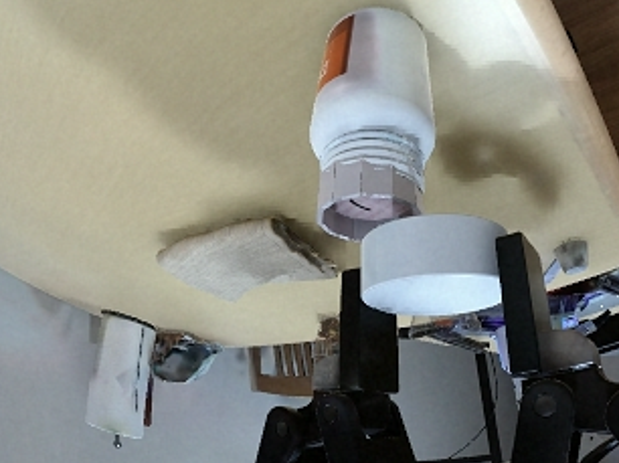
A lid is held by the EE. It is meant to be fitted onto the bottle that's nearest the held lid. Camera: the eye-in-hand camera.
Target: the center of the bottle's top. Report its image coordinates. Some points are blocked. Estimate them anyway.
(369, 221)
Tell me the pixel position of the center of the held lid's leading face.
(435, 246)
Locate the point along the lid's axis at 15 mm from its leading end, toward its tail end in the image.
(439, 293)
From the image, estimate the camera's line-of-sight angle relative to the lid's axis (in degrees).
68°
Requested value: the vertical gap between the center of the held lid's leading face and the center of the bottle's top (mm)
16.9 mm
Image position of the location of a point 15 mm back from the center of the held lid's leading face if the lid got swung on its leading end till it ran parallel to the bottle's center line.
(440, 293)
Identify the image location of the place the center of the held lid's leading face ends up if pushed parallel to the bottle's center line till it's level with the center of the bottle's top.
(430, 198)
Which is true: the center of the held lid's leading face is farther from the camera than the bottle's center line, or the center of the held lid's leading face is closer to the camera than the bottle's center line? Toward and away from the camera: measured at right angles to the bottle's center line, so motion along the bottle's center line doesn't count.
Closer
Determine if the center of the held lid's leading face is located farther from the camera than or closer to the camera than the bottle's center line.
Closer
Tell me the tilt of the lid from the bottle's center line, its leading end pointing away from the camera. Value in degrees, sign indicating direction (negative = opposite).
-1
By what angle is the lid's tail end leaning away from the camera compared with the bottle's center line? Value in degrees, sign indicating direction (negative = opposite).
1
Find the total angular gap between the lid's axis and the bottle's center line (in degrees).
2°
